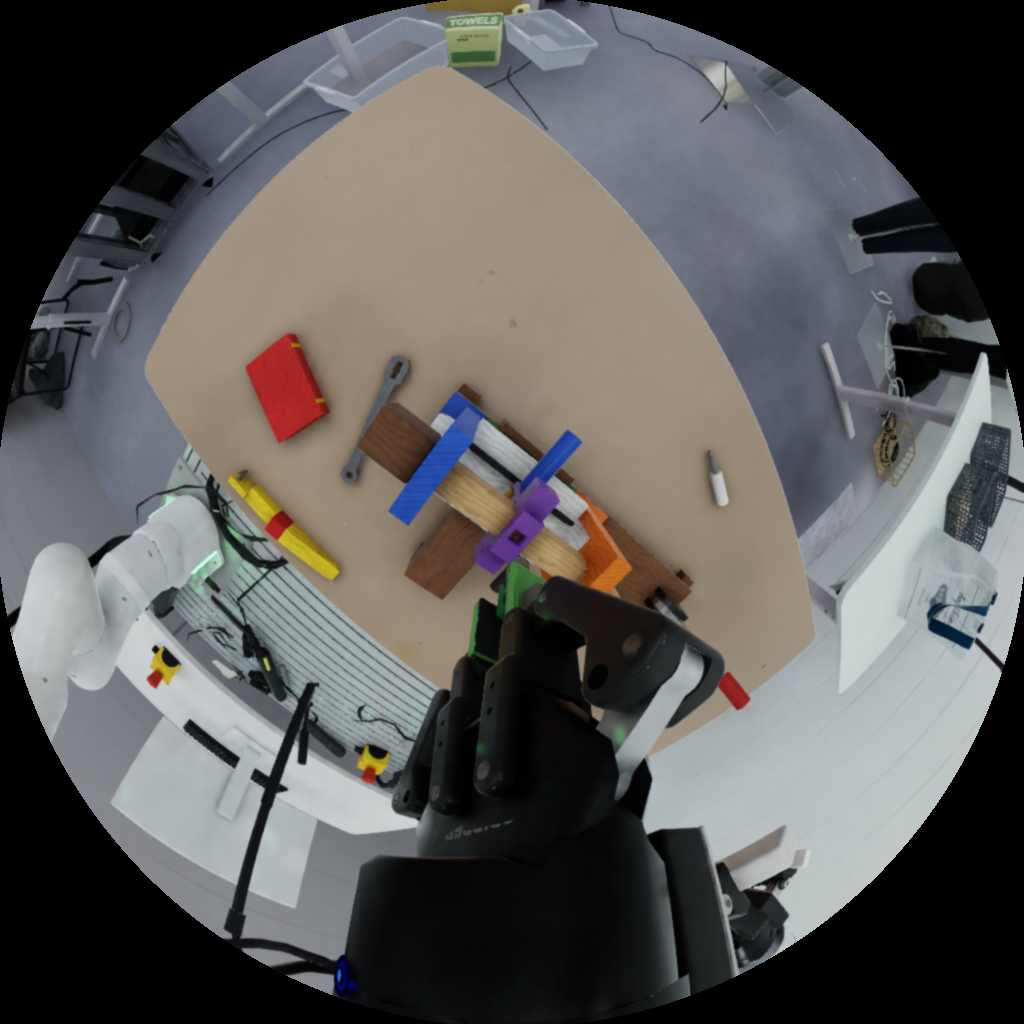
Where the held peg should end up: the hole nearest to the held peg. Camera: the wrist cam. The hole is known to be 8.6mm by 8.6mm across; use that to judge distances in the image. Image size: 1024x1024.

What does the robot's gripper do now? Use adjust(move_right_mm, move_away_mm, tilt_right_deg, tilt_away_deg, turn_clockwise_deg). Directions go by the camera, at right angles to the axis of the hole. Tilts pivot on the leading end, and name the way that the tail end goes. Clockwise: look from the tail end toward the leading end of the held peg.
adjust(0.0, 0.2, 5, -1, -12)
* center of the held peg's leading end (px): (519, 560)
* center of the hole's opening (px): (516, 538)
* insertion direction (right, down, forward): [-0.05, -0.36, 0.93]
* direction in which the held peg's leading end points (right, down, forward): [0.03, -0.38, 0.92]
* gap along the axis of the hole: 30.0 mm
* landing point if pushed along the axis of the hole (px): (516, 538)
